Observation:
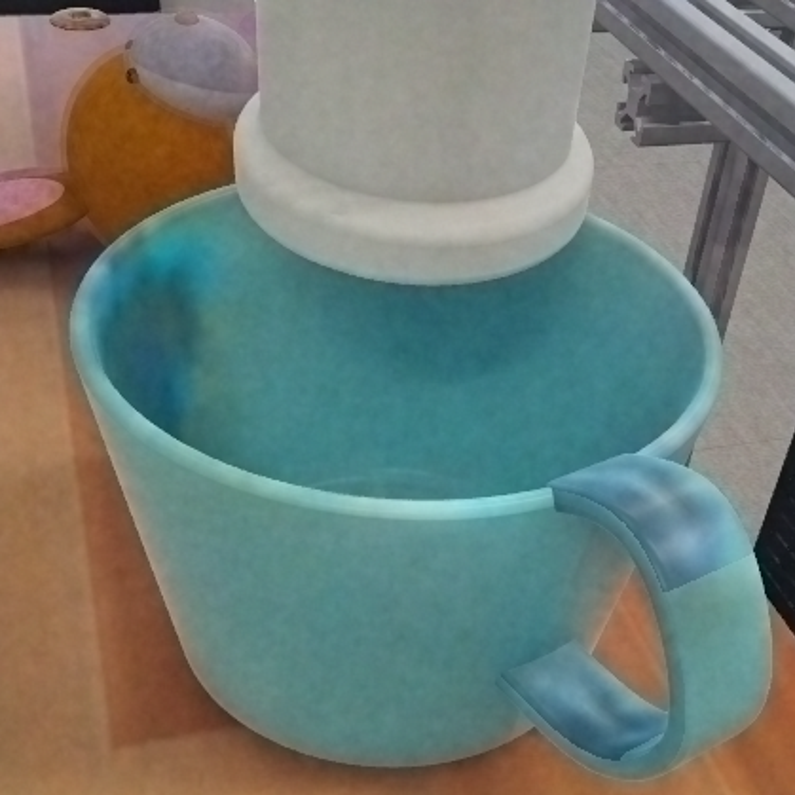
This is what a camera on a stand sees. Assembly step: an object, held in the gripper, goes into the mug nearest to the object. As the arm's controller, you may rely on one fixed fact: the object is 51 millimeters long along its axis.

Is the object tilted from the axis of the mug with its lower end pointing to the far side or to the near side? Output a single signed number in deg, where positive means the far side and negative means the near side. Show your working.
If it were straight, the object would be seen about 66° from end-on
It's seen about 61° from end-on
Its back end leans 66 - 61 = 5° to the near side, so its lower end points to the far side
Final answer: 5
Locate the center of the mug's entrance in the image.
[404, 305]
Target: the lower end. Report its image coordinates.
[412, 190]
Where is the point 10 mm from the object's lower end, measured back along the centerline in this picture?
[420, 71]
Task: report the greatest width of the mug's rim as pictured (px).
615 px
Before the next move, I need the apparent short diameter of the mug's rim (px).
318 px
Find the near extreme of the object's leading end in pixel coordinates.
[407, 290]
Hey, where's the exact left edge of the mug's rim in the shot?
[96, 283]
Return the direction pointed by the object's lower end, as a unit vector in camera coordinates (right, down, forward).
[-0.09, 0.65, 0.75]
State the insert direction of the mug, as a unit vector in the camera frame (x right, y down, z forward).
[-0.08, 0.71, 0.70]
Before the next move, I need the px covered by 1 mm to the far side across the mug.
5.6
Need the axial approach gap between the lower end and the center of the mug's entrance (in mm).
10.9 mm
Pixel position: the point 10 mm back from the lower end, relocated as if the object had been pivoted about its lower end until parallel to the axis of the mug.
[419, 67]
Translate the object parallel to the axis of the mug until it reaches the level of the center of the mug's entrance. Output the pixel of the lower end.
[406, 305]
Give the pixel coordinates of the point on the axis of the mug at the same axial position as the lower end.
[410, 189]
